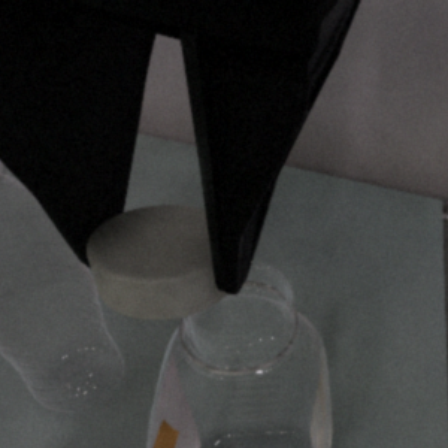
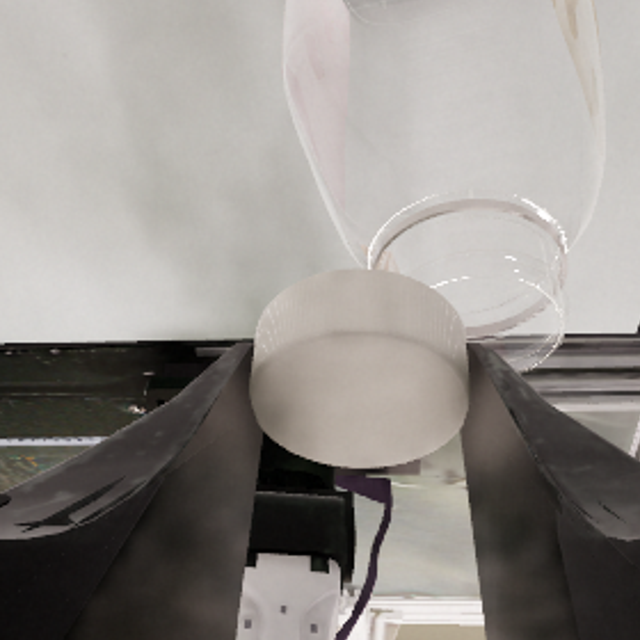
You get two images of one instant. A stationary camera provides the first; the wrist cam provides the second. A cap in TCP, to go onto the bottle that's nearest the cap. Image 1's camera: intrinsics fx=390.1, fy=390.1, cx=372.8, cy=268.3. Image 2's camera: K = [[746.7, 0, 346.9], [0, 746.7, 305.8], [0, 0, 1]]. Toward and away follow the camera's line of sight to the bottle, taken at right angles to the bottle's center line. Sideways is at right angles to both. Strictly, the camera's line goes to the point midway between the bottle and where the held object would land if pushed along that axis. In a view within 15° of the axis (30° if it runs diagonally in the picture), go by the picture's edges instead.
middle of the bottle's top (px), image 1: (238, 295)
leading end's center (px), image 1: (171, 274)
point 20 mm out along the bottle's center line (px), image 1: (234, 253)
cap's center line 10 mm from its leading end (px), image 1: (167, 251)
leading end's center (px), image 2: (360, 346)
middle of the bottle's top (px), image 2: (474, 334)
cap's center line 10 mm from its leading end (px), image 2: (359, 384)
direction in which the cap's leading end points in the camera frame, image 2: [0.03, -0.70, 0.71]
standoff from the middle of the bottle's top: 3 mm
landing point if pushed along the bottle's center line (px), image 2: (360, 335)
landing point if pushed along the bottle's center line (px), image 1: (173, 280)
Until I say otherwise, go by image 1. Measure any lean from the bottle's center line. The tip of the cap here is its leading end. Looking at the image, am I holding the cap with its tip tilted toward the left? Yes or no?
Yes
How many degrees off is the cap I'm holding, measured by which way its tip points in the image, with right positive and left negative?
-3°
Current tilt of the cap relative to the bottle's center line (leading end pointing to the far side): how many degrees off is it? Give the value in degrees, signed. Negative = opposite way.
-5
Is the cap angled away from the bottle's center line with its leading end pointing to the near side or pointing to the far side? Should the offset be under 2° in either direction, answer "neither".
near side
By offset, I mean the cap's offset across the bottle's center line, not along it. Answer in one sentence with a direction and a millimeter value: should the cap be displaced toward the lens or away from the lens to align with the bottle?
It should be displaced 12 mm toward the lens.
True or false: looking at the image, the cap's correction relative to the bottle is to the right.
True
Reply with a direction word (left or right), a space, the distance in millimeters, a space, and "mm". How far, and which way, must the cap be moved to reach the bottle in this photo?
right 20 mm
